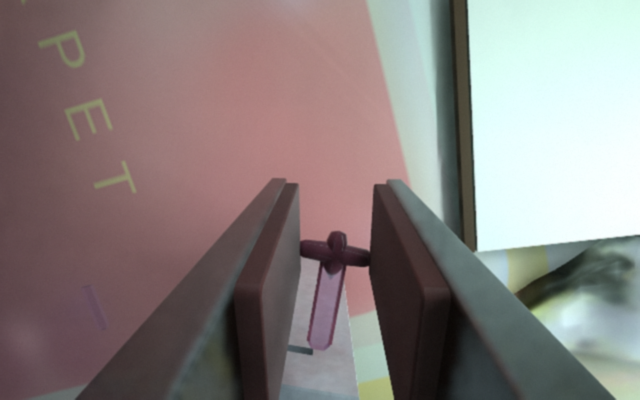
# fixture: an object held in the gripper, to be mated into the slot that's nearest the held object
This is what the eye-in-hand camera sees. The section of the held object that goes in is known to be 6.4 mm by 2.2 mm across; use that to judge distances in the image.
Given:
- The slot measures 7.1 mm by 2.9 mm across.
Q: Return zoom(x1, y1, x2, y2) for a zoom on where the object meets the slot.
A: zoom(200, 170, 430, 400)
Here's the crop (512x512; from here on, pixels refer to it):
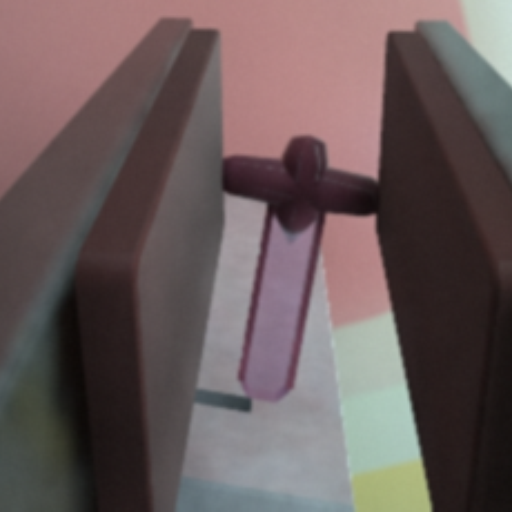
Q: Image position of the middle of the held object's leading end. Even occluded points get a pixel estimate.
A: x=262, y=395
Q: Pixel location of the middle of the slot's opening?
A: x=222, y=400
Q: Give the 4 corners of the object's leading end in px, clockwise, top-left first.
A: x=239, y=385, x=286, y=393, x=286, y=404, x=238, y=396
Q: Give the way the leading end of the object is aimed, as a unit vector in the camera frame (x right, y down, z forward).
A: [-0.16, 0.97, 0.16]
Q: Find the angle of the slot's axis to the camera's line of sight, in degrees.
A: 55
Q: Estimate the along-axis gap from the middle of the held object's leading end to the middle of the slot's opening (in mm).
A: 4
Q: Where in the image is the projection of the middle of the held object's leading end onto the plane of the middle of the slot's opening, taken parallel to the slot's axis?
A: x=256, y=429
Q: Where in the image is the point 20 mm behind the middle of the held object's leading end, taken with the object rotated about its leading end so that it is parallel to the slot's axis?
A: x=293, y=232
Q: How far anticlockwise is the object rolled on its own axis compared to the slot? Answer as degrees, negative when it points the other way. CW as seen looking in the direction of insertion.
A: 0
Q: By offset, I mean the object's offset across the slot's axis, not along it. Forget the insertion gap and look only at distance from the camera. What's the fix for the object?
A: Move it away from the camera.
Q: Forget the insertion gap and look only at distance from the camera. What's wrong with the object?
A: Too close to the camera.
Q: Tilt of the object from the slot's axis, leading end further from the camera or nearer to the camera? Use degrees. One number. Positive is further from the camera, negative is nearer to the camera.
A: 0
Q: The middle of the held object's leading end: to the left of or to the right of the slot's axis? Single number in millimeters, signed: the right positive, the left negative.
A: 5
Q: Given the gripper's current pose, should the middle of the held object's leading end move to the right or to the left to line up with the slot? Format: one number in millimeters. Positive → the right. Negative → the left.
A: -5
